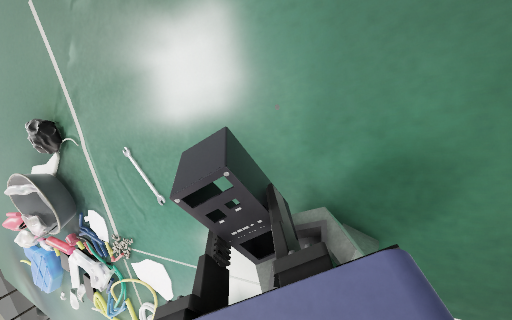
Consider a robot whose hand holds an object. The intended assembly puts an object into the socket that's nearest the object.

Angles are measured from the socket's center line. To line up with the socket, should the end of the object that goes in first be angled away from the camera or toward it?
toward
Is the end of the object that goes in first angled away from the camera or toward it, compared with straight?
away
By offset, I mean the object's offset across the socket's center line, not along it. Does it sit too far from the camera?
Yes.
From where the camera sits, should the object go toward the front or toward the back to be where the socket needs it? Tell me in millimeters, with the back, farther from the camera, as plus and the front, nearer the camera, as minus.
-18.2 mm
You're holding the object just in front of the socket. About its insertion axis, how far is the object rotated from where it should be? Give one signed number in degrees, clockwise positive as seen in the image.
-19°
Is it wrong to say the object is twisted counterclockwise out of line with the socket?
No
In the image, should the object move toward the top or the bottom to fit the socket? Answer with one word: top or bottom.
bottom
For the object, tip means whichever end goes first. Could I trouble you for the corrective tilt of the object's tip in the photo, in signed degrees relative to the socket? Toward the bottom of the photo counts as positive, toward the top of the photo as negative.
-4°
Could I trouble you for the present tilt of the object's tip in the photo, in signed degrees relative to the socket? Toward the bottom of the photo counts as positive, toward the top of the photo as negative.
+4°
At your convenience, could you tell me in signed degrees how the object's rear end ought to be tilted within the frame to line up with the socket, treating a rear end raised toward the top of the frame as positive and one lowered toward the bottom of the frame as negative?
-4°
